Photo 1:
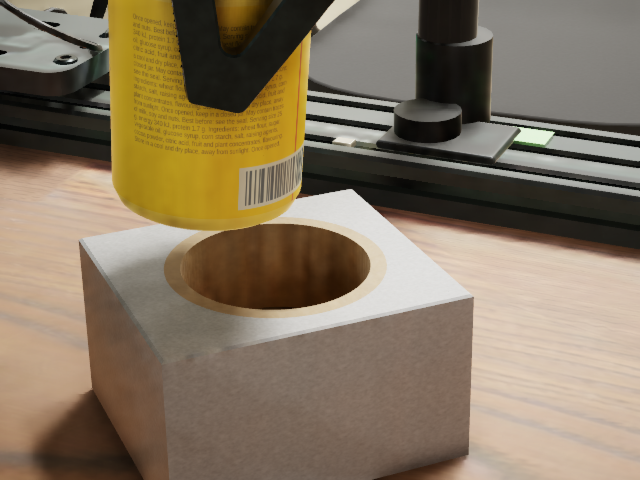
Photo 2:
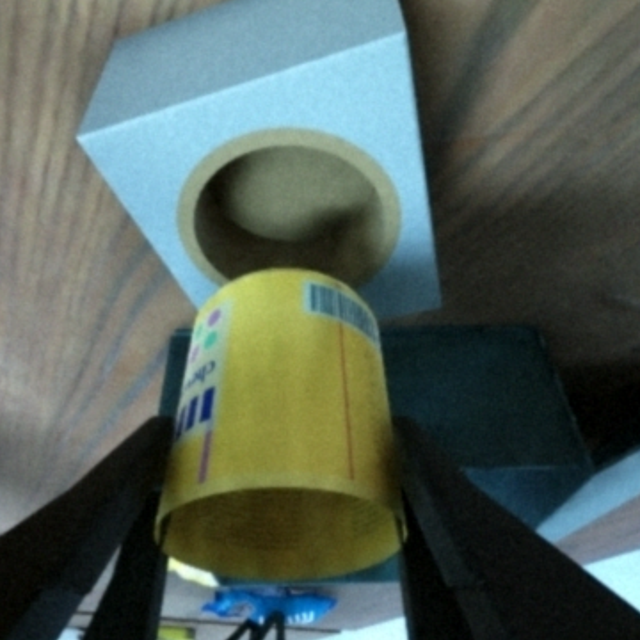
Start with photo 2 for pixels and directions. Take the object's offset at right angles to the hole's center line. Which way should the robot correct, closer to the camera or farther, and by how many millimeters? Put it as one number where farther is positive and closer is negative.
-18 mm
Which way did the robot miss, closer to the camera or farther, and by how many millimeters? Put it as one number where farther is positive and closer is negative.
+18 mm
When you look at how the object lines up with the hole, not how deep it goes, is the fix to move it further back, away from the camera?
No
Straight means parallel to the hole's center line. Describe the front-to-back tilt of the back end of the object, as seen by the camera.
Leaning toward the camera
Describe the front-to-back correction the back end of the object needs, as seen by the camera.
Leaning away from the camera
